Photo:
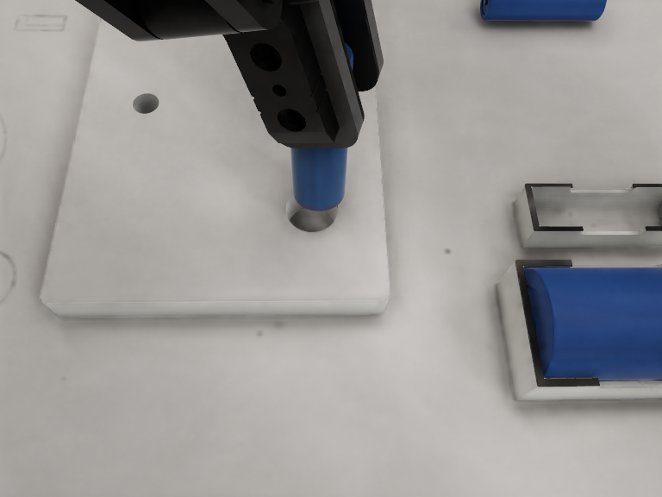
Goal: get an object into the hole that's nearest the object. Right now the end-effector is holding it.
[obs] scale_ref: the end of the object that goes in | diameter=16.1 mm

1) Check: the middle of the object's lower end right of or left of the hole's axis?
Right
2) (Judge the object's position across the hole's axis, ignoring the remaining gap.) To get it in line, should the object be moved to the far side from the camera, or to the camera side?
To the far side from the camera, 0.9 mm.
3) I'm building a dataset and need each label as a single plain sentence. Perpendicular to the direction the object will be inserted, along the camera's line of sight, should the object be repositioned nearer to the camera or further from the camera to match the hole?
It should be repositioned further from the camera.
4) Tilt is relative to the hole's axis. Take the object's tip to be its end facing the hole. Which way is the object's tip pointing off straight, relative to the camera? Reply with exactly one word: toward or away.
toward
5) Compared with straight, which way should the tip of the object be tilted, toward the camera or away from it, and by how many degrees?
Away from the camera, 9°
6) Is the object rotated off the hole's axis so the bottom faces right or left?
Right
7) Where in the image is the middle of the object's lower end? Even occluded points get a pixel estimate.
(318, 191)
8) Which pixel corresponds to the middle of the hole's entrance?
(311, 209)
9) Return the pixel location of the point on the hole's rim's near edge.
(311, 231)
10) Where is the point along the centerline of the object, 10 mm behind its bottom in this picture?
(318, 169)
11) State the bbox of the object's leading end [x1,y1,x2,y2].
[293, 172, 344, 212]
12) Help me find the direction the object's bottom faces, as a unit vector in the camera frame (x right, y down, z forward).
[-0.01, 0.57, 0.82]
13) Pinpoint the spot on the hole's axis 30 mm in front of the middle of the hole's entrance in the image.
(312, 155)
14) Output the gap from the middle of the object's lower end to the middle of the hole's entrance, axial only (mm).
12.4
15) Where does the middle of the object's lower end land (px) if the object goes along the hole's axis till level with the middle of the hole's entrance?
(318, 211)
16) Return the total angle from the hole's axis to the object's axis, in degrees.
9
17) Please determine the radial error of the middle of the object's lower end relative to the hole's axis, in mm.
2.3
